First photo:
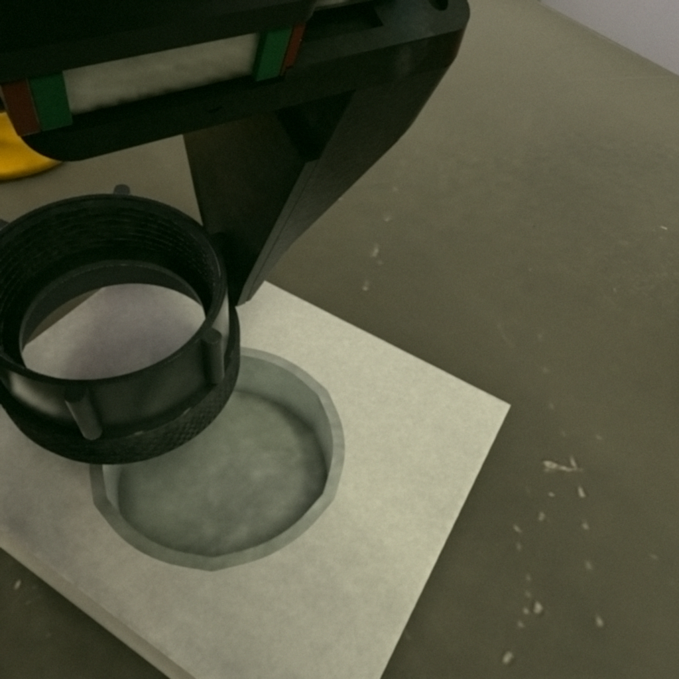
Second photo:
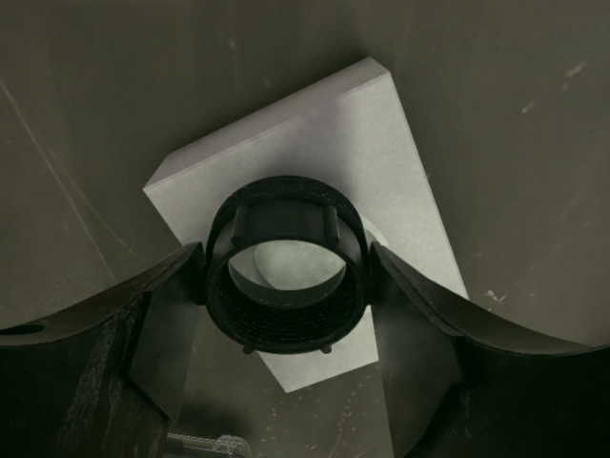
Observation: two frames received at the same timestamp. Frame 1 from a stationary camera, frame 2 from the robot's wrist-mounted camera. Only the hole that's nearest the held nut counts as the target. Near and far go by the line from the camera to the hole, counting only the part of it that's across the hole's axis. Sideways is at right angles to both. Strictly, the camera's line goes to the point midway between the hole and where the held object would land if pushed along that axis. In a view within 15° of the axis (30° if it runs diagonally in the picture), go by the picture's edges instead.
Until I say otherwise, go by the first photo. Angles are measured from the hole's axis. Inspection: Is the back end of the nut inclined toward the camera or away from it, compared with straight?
The back end is inclined 6° toward the camera.
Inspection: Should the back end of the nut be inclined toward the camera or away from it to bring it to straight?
The back end should be inclined 6° away from the camera.
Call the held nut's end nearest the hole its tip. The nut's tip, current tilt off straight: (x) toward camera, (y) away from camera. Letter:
y
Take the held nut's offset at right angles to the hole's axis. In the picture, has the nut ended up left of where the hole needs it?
Yes
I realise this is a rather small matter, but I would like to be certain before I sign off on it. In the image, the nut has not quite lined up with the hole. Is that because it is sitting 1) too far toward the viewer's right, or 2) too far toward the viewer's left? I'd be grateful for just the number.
2
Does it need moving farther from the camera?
No.
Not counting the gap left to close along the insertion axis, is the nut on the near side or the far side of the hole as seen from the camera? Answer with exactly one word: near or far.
far
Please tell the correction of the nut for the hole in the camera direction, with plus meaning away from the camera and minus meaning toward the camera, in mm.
-21 mm
